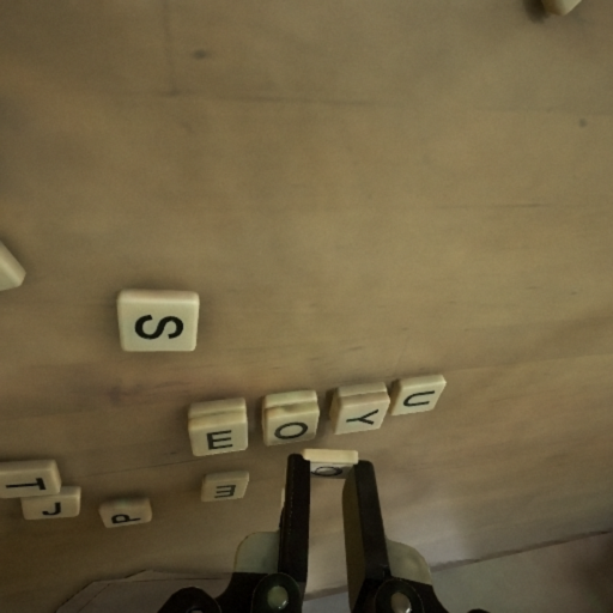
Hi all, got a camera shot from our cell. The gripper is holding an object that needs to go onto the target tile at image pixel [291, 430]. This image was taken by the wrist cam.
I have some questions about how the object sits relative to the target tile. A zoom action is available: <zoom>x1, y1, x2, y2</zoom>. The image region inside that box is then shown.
<zoom>210, 330, 400, 520</zoom>
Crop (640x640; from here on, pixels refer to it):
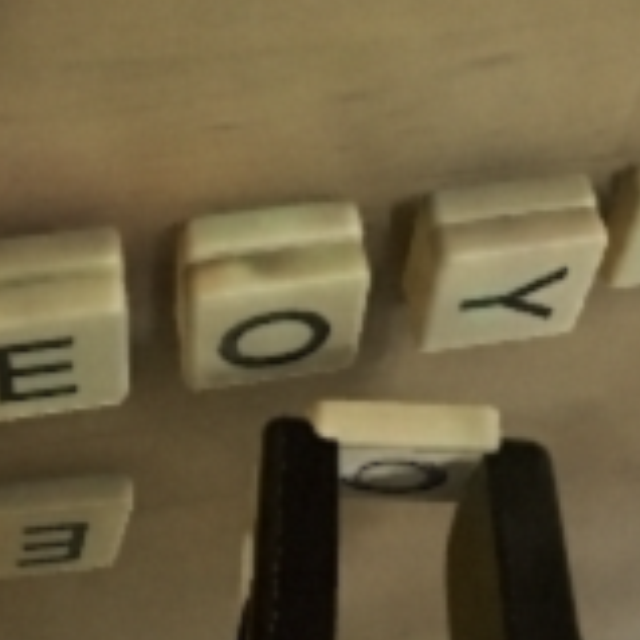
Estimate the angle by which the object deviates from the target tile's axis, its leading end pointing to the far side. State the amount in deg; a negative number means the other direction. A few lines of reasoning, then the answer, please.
If it were straight, the object would be seen about 66° from end-on
It's seen about 72° from end-on
Its back end leans 72 - 66 = 6° to the far side, so its leading end points to the near side
Final answer: -6
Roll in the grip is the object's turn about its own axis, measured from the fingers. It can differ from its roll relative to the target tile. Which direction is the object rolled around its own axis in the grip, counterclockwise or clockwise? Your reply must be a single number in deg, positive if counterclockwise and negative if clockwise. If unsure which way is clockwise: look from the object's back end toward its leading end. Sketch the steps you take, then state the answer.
Across its leading end, its midline runs from [304, 429] to [485, 436]
Square in the fingers, that would run from [304, 427] to [484, 437]
So it's rolled about 3° counterclockwise
Final answer: 3
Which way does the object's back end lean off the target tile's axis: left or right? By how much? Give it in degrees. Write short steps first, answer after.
Leading end at [395, 432]
10 mm back along its center line: [396, 535]
If it were straight, that would be at [419, 528]
The difference has a component of 23.0 px left
At about 10.09 px/mm, that's 23.0 / 10.09 = 2.3 mm
Its back end leans asin(2.3 / 10) = 13° that way, so its leading end points right
Final answer: left, 13 degrees
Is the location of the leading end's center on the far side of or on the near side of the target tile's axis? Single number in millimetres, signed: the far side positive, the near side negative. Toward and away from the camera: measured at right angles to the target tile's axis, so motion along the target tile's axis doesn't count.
8.0
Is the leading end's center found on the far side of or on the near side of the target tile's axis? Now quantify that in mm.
far side, 8.0 mm
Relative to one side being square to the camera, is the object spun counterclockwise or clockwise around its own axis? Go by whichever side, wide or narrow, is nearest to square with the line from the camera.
clockwise
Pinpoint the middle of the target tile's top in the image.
[276, 337]
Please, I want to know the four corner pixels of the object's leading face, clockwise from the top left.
[309, 397], [501, 405], [472, 464], [299, 457]
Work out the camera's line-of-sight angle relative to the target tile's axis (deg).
61 degrees
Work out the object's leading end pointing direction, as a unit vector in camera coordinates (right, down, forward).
[0.02, -0.79, 0.61]
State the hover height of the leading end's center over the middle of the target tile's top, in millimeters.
9.3 mm
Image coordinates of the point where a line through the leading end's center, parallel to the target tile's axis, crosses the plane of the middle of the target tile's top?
[375, 351]
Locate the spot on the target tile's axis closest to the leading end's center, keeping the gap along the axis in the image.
[292, 421]
